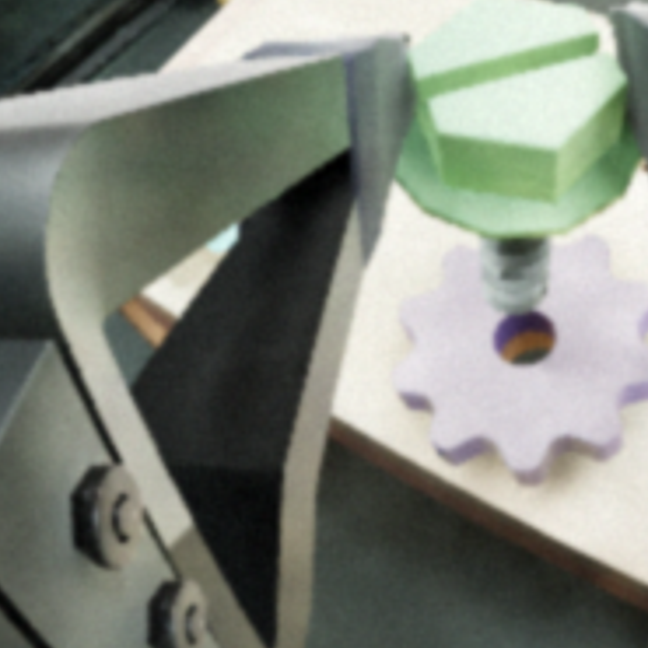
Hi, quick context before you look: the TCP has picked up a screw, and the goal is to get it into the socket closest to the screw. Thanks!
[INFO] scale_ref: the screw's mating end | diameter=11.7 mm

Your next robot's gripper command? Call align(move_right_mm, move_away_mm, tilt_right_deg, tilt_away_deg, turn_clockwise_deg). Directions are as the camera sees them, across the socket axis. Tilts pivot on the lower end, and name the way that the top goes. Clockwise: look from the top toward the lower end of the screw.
align(-0.2, -3.3, -7, 5, 0)
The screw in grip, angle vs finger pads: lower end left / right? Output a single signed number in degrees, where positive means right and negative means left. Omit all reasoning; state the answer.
-2
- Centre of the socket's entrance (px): (524, 337)
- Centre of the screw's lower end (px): (512, 290)
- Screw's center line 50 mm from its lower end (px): (511, 107)
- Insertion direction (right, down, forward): [0.18, 0.62, 0.77]
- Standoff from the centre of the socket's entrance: 0.012 m
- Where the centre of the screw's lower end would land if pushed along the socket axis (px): (521, 322)
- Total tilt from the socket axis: 9°
